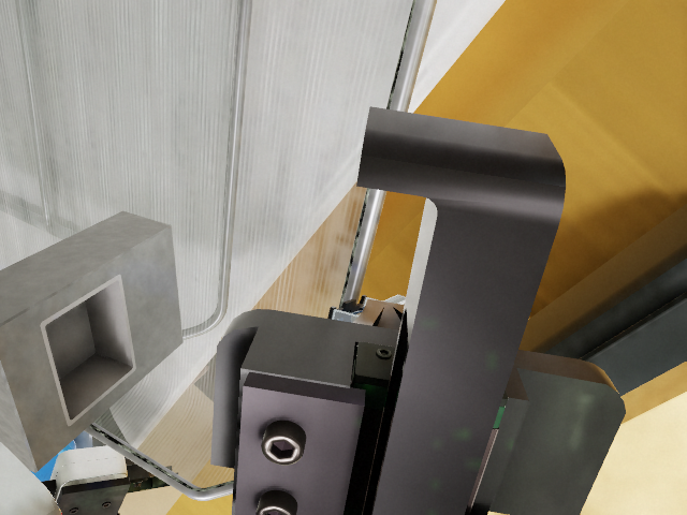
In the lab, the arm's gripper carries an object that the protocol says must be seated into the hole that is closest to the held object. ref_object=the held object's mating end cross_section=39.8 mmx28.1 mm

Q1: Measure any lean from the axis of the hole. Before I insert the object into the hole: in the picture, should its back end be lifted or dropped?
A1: Lifted

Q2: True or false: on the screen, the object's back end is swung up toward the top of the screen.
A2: False

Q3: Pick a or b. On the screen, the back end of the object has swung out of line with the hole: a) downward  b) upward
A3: a

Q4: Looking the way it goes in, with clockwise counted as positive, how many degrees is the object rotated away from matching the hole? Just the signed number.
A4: +21

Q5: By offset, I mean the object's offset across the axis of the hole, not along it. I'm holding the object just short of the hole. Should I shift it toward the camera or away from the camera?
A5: I should shift it toward the camera.

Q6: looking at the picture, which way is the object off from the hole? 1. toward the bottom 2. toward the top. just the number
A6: 2

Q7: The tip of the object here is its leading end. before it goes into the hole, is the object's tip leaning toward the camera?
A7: no

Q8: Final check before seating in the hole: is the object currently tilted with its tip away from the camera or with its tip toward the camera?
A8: It is tilted with its tip 4° away from the camera.

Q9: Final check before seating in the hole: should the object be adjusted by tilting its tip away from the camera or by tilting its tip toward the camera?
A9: It should be adjusted by tilting its tip 4° toward the camera.
